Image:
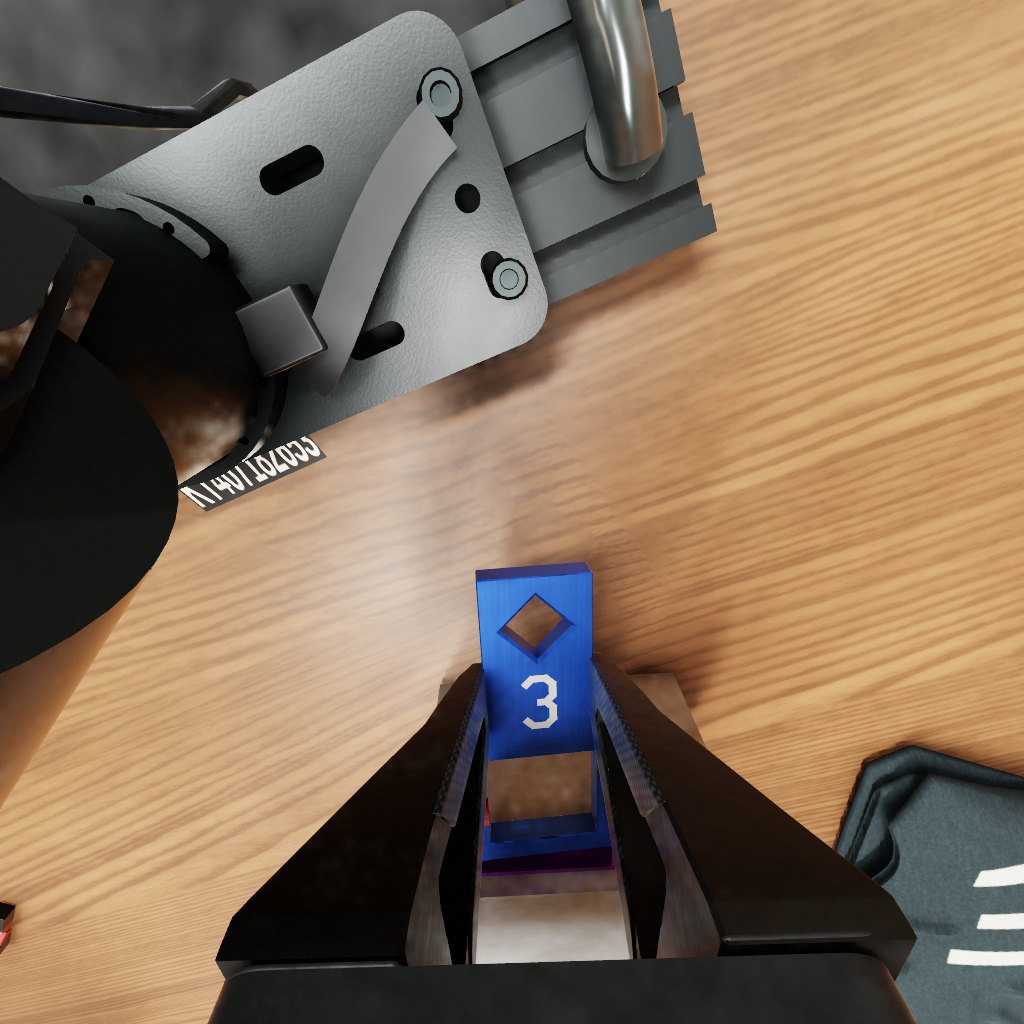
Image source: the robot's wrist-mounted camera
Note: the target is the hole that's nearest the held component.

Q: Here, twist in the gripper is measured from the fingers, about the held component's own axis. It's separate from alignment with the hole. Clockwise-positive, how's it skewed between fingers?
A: -4.8°

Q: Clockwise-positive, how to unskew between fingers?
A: +4.8°

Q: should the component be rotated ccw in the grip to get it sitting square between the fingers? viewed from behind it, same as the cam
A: no

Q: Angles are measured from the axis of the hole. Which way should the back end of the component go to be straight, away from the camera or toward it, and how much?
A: Toward the camera, 7.9 degrees.

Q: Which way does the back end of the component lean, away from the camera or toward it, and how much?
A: Away from the camera, 7.9 degrees.

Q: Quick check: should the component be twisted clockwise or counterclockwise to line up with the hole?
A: clockwise

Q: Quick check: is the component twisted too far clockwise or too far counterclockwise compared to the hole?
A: counterclockwise
